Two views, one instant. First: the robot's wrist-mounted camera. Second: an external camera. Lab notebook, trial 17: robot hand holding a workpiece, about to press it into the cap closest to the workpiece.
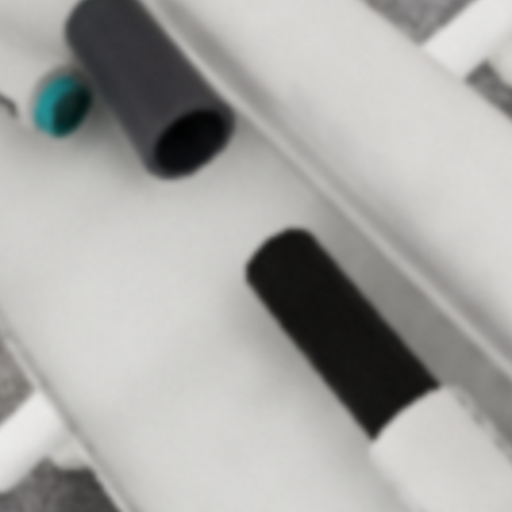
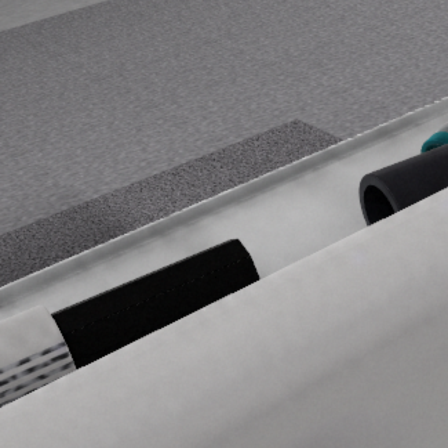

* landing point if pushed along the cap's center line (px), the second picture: (382, 210)
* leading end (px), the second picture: (245, 268)
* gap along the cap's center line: 33 mm
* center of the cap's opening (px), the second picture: (383, 217)
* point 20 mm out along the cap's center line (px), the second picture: (302, 251)
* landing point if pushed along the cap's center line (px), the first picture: (186, 135)
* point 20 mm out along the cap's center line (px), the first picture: (242, 210)
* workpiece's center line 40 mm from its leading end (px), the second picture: (53, 351)
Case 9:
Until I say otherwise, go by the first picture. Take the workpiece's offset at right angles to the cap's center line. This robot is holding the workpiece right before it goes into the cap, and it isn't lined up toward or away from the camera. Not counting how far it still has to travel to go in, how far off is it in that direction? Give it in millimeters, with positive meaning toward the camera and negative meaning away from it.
+2 mm
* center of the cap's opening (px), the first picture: (189, 139)
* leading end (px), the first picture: (277, 256)
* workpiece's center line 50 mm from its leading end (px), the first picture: (461, 478)
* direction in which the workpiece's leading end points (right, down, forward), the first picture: [-0.60, -0.65, 0.46]
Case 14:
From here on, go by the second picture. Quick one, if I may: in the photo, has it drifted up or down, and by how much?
Up, 1 mm
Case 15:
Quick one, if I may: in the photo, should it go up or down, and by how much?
Down, 1 mm
